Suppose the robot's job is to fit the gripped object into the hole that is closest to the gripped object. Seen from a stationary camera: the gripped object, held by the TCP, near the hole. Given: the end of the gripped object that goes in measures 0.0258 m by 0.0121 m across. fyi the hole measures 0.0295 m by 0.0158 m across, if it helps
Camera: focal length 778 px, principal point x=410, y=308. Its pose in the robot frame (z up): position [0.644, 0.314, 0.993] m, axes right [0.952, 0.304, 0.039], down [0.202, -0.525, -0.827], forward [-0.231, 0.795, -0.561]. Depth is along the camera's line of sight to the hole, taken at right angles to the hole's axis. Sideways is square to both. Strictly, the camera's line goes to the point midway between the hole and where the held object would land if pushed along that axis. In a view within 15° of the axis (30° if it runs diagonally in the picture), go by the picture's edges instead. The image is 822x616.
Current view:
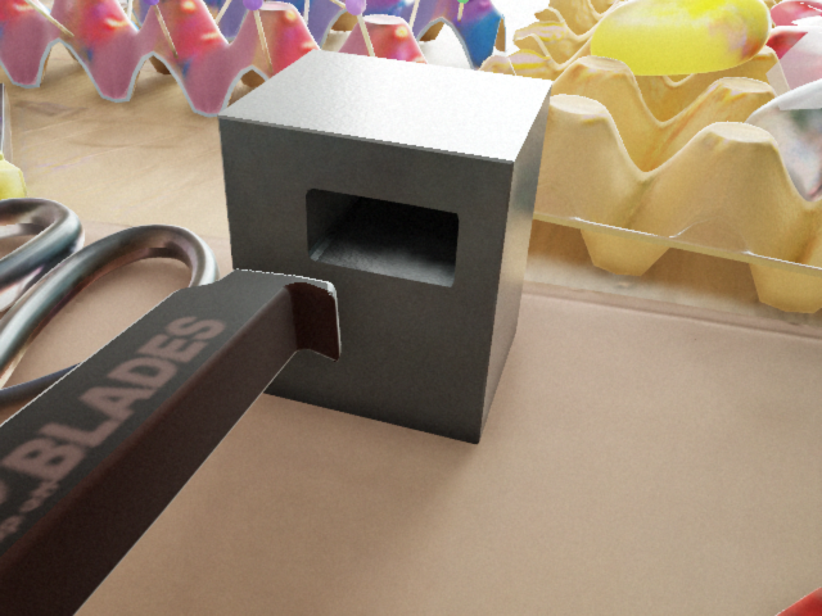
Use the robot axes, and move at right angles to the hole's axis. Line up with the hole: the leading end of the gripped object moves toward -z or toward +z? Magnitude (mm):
2 mm +z

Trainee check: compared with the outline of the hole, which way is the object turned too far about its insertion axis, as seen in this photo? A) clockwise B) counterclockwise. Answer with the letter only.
B

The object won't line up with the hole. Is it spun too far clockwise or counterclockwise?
It's spun 7° too far counterclockwise.

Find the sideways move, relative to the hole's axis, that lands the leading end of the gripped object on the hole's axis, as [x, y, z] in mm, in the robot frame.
[9.6, 0.2, 1.7]

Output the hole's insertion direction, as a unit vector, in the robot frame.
[-0.02, 1.00, 0.00]

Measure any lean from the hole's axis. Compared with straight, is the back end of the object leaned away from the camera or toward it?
Toward the camera

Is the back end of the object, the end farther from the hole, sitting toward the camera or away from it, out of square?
Toward the camera

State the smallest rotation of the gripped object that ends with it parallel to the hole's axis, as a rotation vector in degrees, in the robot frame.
[7, 0, 0]

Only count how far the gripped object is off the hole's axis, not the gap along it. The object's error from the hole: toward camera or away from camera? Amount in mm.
Away from camera, 6 mm.

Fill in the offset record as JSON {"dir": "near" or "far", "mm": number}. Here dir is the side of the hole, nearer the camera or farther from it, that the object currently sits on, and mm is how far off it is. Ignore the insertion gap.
{"dir": "far", "mm": 6}

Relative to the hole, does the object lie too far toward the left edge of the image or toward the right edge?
It lies too far toward the left edge.
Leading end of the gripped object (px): x=279, y=302
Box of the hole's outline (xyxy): [305, 186, 459, 288]
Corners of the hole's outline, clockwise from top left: x=305, y=186, x=459, y=213, x=453, y=288, x=308, y=259
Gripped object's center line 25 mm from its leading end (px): x=203, y=378
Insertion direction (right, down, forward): [0.29, -0.53, 0.80]
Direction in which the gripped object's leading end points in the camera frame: [0.28, -0.43, 0.86]
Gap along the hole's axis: 24 mm
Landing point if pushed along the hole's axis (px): x=332, y=236
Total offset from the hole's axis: 10 mm
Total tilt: 7 deg
